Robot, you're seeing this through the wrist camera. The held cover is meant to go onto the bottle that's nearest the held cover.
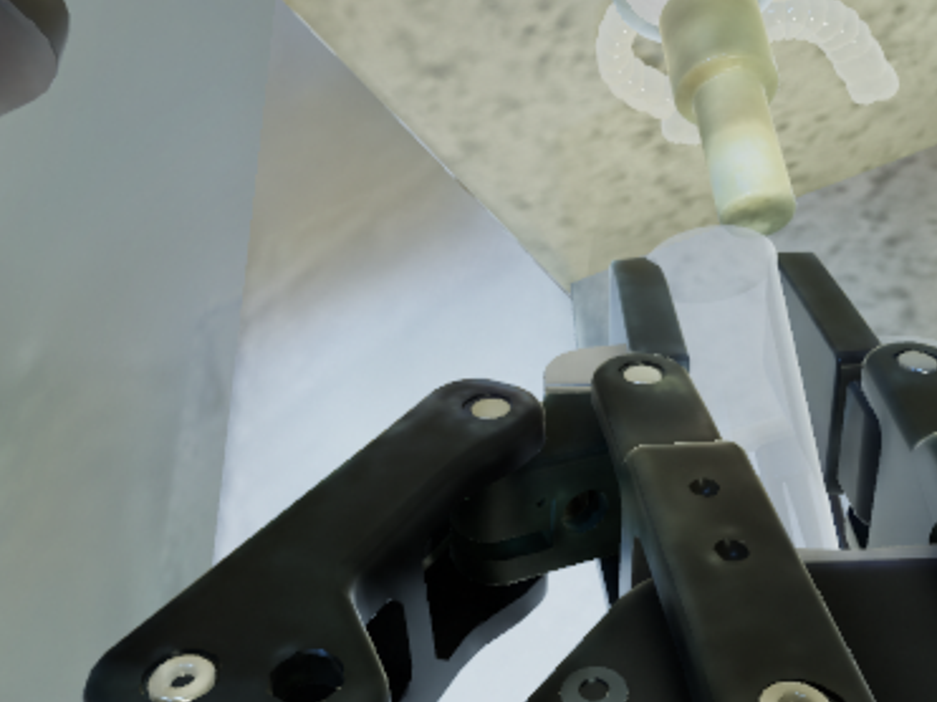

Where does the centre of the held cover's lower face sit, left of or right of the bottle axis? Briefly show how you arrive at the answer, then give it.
Leading end at (708, 266), bottle at (758, 218)
Gap along the axis ≈ 4.4 mm
Pushed straight on, it lands at (704, 244)
Its miss has a component of 58.9 px left
Scale that way ≈ 6.42 px/mm
Offset = 58.9 / 6.42 = 9.2 mm
Final answer: Left
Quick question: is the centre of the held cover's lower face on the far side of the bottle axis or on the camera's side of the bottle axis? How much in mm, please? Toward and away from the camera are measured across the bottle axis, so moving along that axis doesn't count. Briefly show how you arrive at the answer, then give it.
Leading end at (708, 266), bottle at (758, 218)
Gap along the axis ≈ 4.4 mm
Pushed straight on, it lands at (704, 244)
Its miss has a component of 13.5 px away from the camera
Scale that way ≈ 3.8 px/mm
Offset = 13.5 / 3.8 = 3.6 mm
Final answer: 3.6 mm to the far side
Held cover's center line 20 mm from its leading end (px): (727, 374)
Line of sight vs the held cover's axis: 55°
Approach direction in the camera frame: [-0.05, -0.81, 0.59]
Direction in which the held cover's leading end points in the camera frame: [-0.03, -0.82, 0.58]
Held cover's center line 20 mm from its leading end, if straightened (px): (730, 373)
